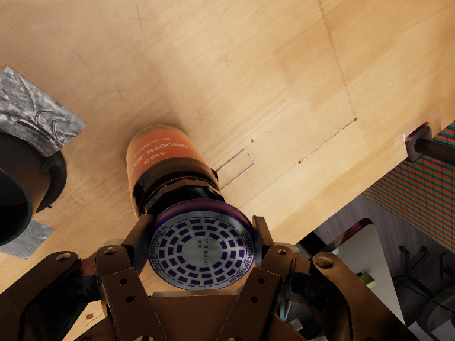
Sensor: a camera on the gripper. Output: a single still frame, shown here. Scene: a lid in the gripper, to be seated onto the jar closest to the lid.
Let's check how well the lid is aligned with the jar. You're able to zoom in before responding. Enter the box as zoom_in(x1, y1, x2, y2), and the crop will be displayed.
zoom_in(90, 131, 300, 341)
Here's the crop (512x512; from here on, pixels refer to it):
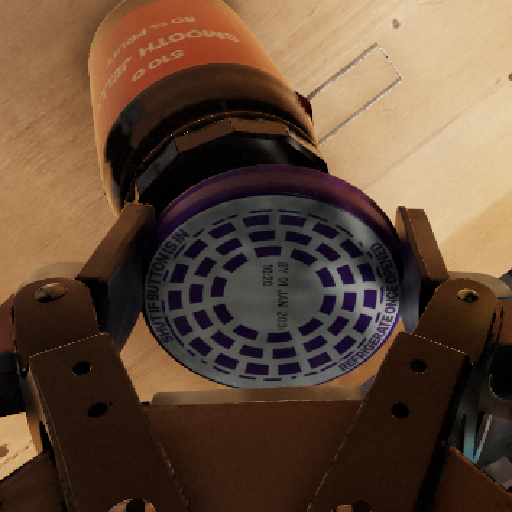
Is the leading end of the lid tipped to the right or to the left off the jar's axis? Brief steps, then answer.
Leading end at [275, 274]
10 mm back along its center line: [273, 302]
If it were straight, that would be at [286, 300]
The difference has a component of 12.2 px to the left
At about 4.18 px/mm, that's 12.2 / 4.18 = 2.9 mm
Its back end leans asin(2.9 / 10) = 17° that way, so its leading end points to the right
Final answer: right
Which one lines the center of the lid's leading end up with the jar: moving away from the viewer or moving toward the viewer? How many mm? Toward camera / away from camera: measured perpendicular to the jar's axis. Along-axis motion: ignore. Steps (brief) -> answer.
Leading end at [275, 274], jar at [239, 222]
Gap along the axis ≈ 23.9 mm
Pushed straight on, it lands at [251, 220]
Its miss has a component of 2.8 px away from the viewer
Scale that way ≈ 2.71 px/mm
Offset = 2.8 / 2.71 = 1.0 mm
Final answer: toward, 1.0 mm
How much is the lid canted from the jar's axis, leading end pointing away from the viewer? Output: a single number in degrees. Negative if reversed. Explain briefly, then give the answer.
Leading end at [275, 274]
10 mm back along its center line: [273, 302]
If it were straight, that would be at [286, 300]
The difference has a component of 2.9 px toward the viewer
At about 2.9 px/mm, that's 2.9 / 2.9 = 1.0 mm
Its back end leans asin(1.0 / 10) = 6° that way, so its leading end points away from the viewer
Final answer: 6
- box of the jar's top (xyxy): [131, 132, 336, 303]
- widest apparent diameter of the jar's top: 213 px
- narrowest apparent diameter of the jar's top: 162 px
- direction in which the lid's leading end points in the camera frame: [-0.06, -0.43, 0.90]
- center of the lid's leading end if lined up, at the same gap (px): [261, 277]
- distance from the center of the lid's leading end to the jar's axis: 3.6 mm
